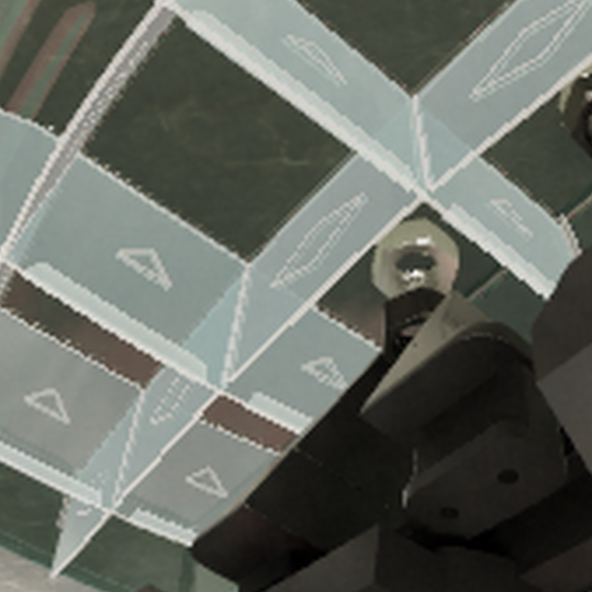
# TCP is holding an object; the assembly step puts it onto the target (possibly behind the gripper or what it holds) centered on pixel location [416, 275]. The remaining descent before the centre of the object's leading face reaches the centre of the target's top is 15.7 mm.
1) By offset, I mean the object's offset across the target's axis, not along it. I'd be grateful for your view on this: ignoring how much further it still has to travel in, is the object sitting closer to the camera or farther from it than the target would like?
farther

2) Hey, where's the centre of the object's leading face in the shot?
x=419, y=316

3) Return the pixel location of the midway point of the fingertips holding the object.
x=433, y=325

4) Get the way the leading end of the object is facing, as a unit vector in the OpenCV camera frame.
[-0.14, -0.66, 0.74]

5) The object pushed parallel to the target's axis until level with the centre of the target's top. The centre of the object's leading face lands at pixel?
x=415, y=281
